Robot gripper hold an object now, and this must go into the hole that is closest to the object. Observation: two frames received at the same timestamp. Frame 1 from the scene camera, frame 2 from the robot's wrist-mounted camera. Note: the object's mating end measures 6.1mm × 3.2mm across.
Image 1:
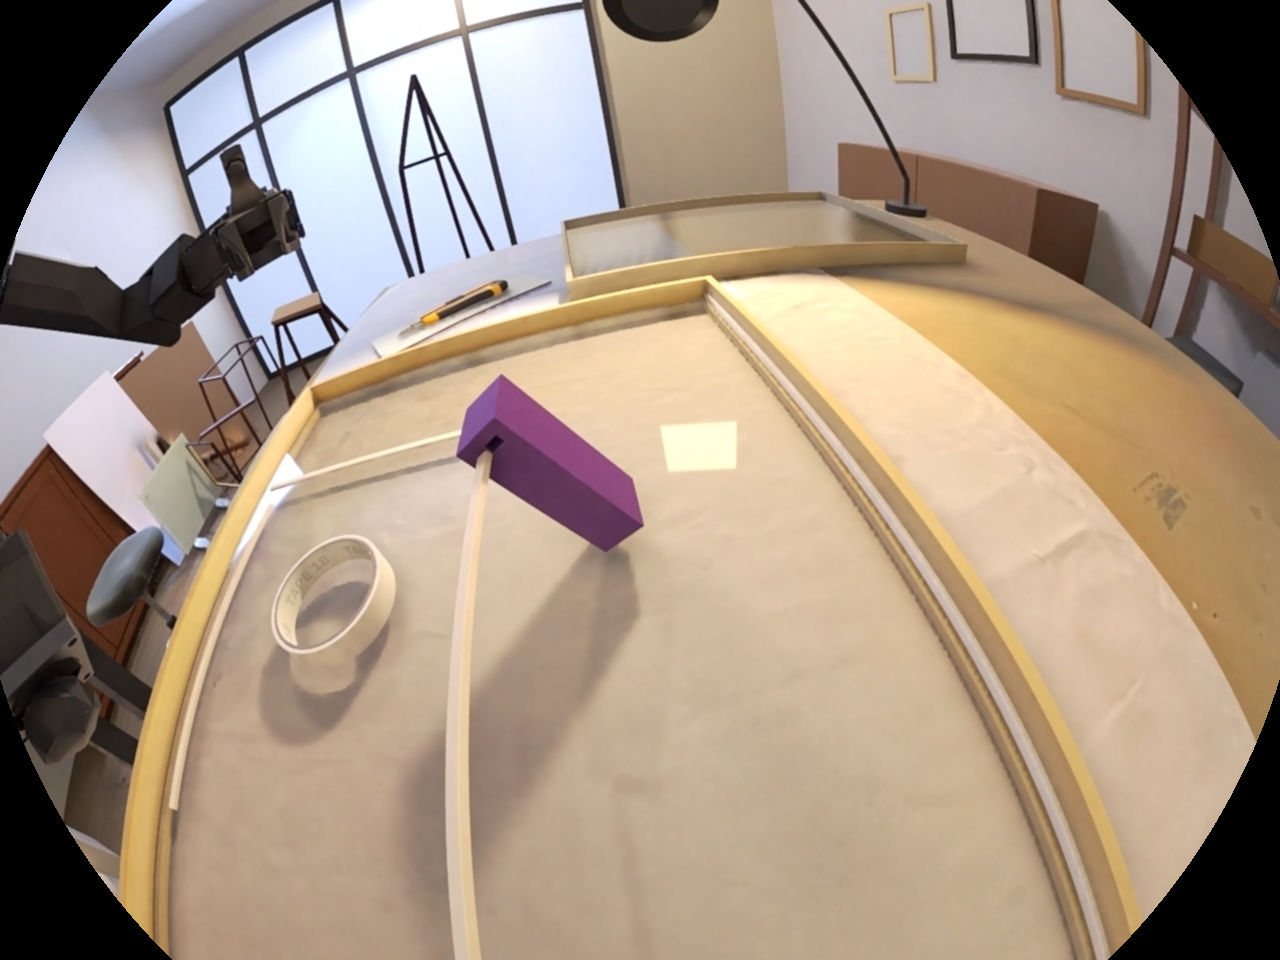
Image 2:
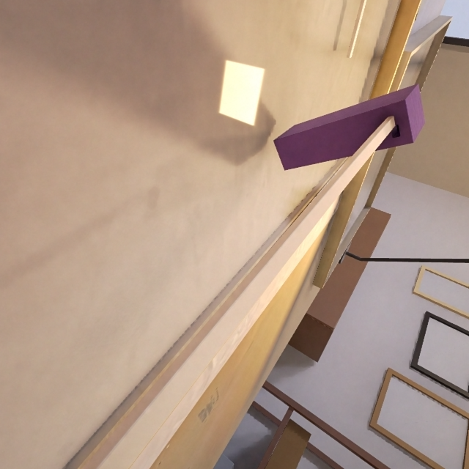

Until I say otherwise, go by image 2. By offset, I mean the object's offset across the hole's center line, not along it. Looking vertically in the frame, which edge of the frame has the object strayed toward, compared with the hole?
The top edge
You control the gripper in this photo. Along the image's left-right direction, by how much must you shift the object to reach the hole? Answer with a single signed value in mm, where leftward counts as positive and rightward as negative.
-4 mm
